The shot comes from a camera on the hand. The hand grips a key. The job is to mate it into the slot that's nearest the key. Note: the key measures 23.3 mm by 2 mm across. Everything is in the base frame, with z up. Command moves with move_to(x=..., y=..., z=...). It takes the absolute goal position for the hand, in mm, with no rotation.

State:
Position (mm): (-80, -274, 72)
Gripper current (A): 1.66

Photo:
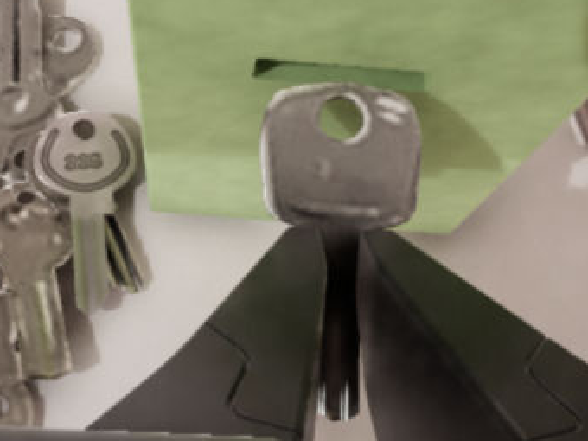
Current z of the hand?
72
